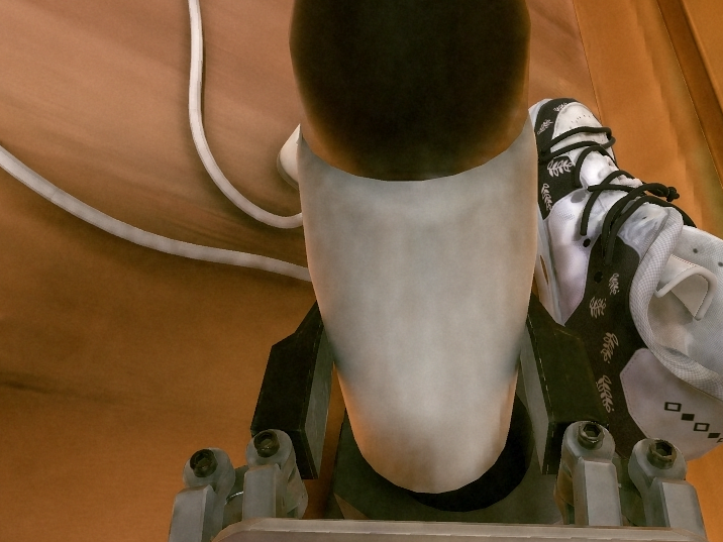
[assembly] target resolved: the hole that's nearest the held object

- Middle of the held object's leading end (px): [430, 420]
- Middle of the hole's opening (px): [454, 431]
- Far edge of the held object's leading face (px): [429, 356]
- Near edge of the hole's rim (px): [457, 512]
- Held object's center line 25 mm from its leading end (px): [427, 383]
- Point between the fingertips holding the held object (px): [423, 281]
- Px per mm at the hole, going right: 2.8
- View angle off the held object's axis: 27°
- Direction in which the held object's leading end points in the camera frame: [0.09, 0.67, 0.73]

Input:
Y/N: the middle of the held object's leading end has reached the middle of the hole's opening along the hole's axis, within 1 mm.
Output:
No
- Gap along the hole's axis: 8.5 mm
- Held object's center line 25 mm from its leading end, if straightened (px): [427, 385]
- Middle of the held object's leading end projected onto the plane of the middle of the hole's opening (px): [430, 430]

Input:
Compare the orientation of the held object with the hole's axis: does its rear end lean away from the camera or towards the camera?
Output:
Away

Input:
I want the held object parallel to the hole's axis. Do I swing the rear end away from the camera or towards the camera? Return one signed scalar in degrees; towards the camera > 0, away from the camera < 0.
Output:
+2

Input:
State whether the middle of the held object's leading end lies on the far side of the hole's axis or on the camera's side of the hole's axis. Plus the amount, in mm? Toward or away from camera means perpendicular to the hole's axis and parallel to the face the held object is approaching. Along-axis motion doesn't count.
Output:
0.6 mm to the far side

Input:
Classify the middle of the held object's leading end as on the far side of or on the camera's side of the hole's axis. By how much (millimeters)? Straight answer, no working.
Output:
0.6 mm to the far side
